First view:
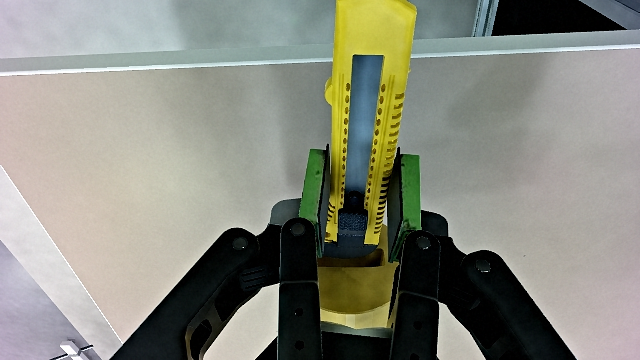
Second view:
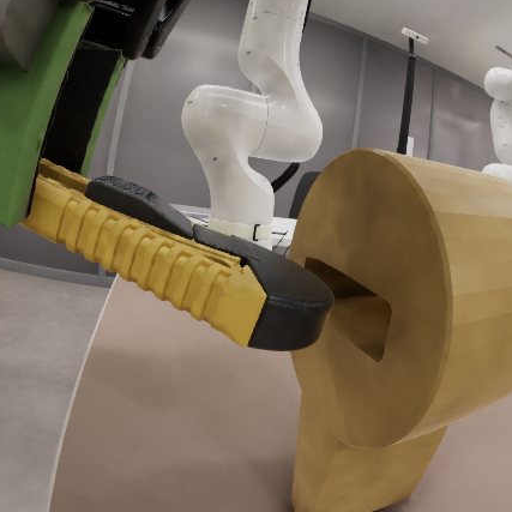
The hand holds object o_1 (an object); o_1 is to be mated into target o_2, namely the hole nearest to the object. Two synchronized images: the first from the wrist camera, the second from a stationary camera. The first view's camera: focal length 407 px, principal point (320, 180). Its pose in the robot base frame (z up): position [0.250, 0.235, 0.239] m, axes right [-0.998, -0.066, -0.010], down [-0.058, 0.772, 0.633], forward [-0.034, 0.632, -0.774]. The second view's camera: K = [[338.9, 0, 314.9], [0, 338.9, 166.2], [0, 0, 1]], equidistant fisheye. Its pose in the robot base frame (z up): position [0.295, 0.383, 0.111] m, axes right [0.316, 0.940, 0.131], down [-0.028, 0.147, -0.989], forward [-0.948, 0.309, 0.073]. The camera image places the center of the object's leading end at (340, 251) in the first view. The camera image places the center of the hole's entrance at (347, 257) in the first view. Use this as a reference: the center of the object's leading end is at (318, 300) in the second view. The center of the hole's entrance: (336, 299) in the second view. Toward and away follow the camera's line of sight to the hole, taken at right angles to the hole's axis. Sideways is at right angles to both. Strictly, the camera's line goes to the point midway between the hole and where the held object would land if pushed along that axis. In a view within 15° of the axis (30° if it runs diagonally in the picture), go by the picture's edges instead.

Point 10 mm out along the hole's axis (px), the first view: (347, 245)
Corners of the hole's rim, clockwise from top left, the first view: (310, 248), (383, 247), (386, 267), (309, 267)
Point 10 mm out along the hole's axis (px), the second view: (296, 300)
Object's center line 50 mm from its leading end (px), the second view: (86, 221)
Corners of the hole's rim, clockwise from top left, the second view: (306, 252), (394, 299), (380, 367), (300, 298)
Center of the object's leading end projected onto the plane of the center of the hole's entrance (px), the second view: (344, 299)
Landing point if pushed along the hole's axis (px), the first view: (340, 259)
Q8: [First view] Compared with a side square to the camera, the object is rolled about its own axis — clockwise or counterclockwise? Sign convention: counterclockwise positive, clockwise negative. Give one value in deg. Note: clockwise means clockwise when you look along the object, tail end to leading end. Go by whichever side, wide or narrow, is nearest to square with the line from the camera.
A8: -1
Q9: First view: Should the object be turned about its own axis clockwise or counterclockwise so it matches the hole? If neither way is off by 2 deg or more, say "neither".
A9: Counterclockwise
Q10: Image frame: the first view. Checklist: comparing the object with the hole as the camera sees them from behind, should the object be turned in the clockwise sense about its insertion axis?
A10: No
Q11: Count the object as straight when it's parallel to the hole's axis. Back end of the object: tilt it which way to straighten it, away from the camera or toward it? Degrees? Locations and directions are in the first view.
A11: Away from the camera, 14°
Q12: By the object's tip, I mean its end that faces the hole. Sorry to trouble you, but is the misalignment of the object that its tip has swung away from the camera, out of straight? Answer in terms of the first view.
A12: Yes
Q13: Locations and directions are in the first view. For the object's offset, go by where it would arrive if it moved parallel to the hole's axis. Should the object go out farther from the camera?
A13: Yes
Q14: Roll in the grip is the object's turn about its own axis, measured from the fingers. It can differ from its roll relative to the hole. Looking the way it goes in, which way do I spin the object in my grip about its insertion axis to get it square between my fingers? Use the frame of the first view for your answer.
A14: Clockwise
